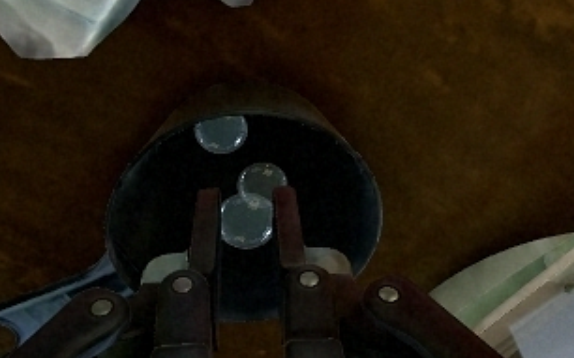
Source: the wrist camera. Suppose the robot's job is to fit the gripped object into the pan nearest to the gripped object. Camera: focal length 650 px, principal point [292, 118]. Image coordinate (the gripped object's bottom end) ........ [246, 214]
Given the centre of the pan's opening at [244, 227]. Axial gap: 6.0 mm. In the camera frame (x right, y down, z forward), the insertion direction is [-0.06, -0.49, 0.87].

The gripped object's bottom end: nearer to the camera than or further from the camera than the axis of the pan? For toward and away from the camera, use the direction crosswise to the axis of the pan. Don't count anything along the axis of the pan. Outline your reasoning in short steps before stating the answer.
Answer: Leading end at [246, 214], pan at [244, 227]
Gap along the axis ≈ 6.0 mm
Pushed straight in, it lands at [246, 202]
Its miss has a component of 25.0 px nearer to the camera
Scale that way ≈ 2.48 px/mm
Offset = 25.0 / 2.48 = 10.1 mm
Answer: nearer
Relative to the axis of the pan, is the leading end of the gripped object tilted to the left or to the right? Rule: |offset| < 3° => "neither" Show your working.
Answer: Leading end at [246, 214]
10 mm back along its center line: [247, 234]
If it were straight, that would be at [246, 235]
The difference has a component of 0.3 px to the right
At about 3.39 px/mm, that's 0.3 / 3.39 = 0.1 mm
Its back end leans asin(0.1 / 10) = 1° that way, so its leading end points to the left
Answer: neither
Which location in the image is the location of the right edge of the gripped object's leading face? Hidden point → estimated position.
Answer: [275, 213]
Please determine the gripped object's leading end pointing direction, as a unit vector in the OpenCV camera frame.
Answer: [-0.07, -0.46, 0.88]
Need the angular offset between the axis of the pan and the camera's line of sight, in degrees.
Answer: 39°
